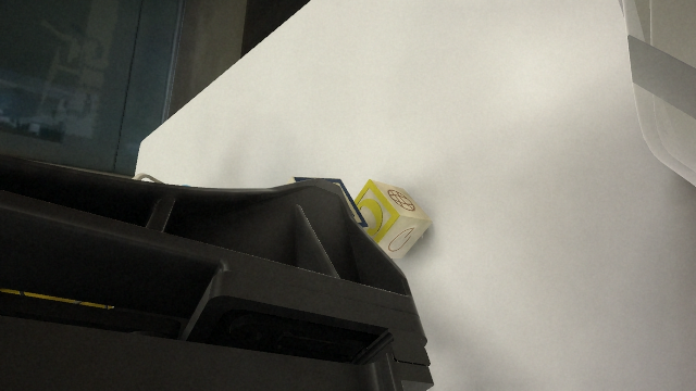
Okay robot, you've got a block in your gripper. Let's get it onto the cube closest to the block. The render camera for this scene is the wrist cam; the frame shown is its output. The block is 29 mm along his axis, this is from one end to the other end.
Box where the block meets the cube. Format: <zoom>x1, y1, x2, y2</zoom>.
<zoom>270, 170, 420, 320</zoom>
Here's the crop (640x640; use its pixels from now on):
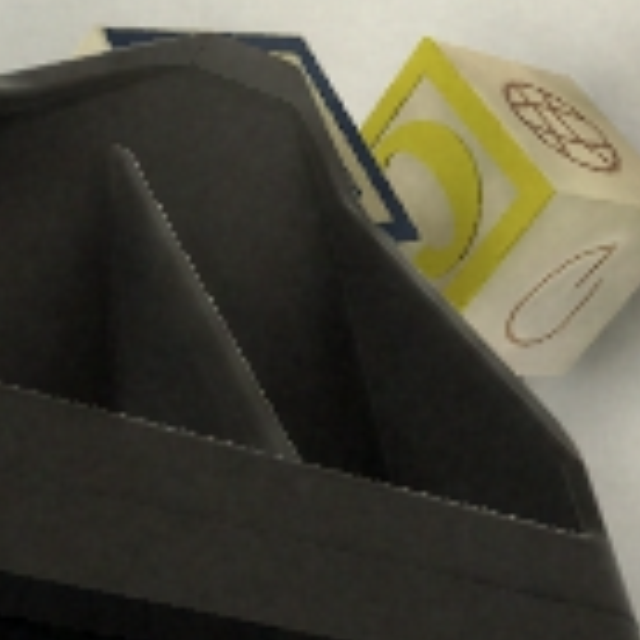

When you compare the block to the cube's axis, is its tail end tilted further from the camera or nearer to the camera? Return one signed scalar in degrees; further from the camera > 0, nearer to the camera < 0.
-5

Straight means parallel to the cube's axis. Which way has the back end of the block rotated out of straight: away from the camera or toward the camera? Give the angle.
Toward the camera, 5°

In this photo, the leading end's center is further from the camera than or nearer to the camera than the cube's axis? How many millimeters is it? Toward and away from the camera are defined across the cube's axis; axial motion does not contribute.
Further, 1 mm

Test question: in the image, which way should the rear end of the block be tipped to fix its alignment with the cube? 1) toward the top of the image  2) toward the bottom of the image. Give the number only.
1

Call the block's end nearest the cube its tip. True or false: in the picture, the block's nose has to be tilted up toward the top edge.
False

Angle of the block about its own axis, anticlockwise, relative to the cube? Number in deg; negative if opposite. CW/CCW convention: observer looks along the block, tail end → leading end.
-12

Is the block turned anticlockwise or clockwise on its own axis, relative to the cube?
Clockwise
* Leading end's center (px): (290,211)
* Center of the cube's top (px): (417,199)
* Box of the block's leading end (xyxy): [171, 30, 431, 388]
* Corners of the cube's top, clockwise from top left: (424,32), (553,190), (410,373), (303,206)
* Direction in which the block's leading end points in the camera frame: [0.68, -0.01, 0.73]
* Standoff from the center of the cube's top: 19 mm
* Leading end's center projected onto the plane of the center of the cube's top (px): (406,227)
